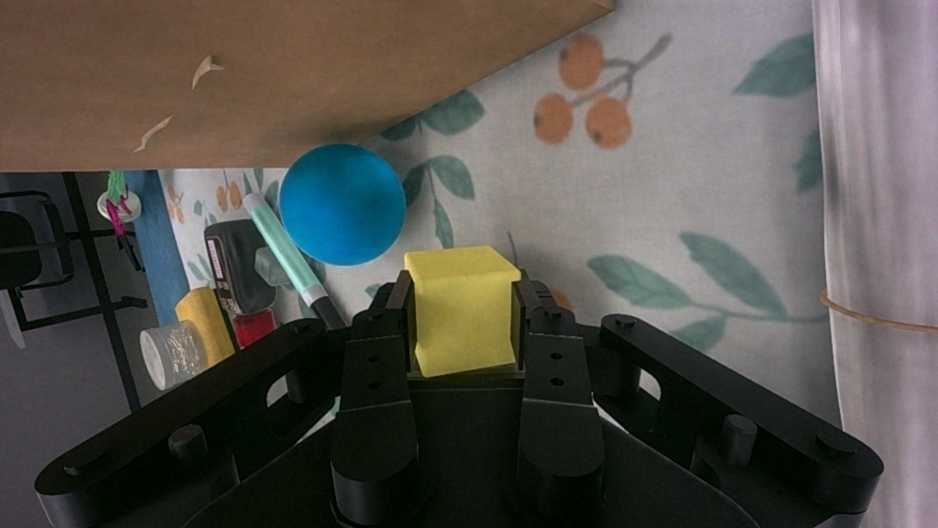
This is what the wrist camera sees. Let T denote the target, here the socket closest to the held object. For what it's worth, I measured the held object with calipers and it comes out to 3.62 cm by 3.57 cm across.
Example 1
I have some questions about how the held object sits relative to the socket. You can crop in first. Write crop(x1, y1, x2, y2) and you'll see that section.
crop(360, 220, 600, 460)
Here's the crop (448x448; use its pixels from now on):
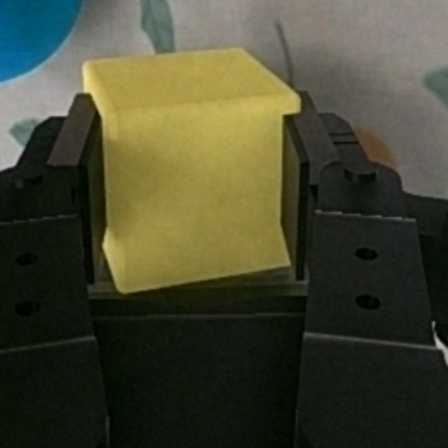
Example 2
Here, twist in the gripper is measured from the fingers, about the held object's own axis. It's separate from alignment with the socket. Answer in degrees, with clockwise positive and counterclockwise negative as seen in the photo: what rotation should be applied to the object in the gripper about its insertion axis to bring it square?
+15.3°
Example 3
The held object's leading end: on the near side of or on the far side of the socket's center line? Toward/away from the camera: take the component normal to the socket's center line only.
Near side
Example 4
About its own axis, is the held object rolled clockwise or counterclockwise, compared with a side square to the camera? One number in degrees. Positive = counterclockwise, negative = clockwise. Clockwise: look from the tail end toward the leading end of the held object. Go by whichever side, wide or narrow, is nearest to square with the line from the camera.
15.0
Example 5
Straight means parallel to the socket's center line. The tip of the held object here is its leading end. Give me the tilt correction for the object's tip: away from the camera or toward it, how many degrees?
Toward the camera, 2.3°
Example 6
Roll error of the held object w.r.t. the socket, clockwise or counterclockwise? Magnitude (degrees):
Counterclockwise, 12.0 deg
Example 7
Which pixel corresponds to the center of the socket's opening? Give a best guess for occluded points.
[186, 233]
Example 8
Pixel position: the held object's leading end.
[187, 237]
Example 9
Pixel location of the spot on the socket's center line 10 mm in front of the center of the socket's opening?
[186, 191]
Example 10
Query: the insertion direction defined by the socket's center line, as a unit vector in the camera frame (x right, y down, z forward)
[0.00, 0.96, 0.26]
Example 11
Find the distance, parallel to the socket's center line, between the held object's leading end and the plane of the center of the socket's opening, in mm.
1.3 mm
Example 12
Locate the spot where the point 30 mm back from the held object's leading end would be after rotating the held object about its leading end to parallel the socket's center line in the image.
[186, 102]
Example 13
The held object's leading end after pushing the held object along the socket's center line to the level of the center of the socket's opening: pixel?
[187, 243]
